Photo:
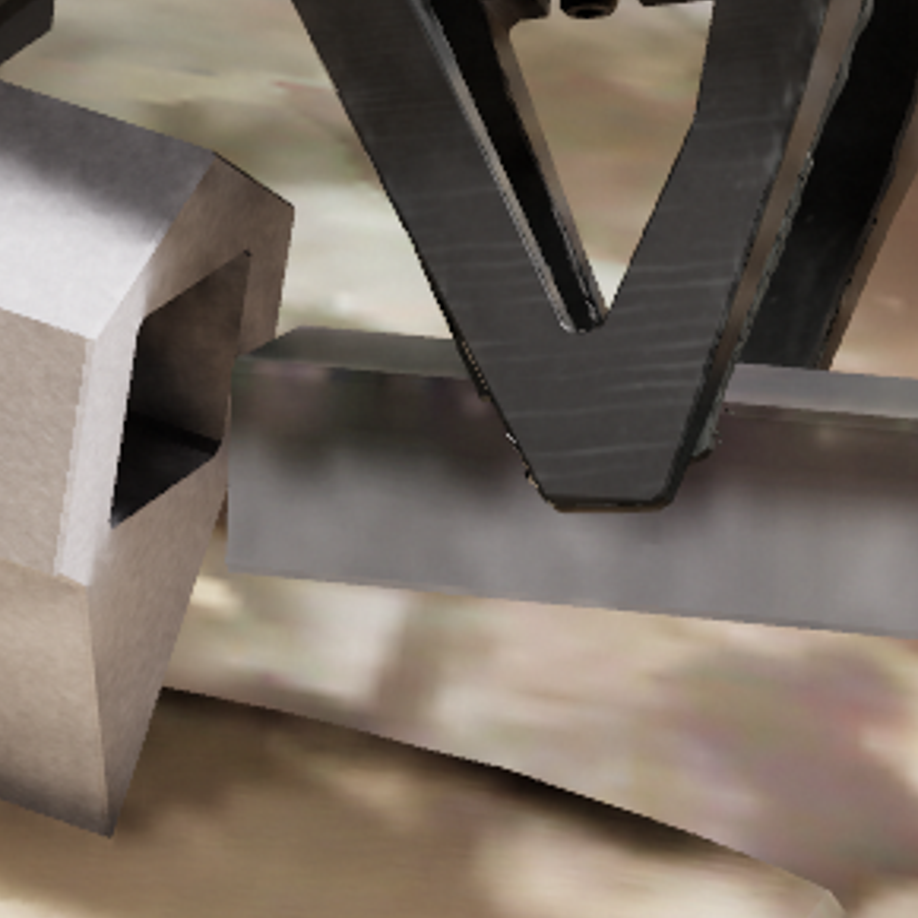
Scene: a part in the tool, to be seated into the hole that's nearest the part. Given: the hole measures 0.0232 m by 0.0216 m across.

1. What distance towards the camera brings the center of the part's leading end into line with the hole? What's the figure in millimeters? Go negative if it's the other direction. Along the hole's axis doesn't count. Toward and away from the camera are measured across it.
-4.5
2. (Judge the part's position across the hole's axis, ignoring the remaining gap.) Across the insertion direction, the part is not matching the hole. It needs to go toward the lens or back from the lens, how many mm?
Back from the lens, 4.5 mm.
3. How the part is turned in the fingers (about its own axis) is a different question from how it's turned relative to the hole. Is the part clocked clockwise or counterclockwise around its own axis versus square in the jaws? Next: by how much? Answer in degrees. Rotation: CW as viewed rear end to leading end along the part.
23 degrees counterclockwise
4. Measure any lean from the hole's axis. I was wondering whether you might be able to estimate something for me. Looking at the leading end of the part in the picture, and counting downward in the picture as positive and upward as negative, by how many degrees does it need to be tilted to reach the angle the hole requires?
-13°
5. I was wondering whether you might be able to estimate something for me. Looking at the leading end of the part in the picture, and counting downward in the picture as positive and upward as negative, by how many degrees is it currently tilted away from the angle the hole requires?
+13°
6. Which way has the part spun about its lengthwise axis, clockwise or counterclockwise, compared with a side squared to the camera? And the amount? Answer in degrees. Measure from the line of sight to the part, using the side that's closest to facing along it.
12 degrees counterclockwise
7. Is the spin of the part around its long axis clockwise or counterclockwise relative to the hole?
Clockwise
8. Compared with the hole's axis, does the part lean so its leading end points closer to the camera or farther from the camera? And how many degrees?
3 degrees closer
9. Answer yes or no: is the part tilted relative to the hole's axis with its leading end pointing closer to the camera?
Yes
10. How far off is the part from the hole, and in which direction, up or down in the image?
2.6 mm down
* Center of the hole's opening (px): [180, 388]
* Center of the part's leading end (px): [265, 447]
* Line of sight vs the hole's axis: 68 degrees
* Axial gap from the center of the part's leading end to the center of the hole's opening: 11.5 mm
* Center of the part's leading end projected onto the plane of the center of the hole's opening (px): [154, 408]
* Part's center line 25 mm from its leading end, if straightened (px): [511, 532]
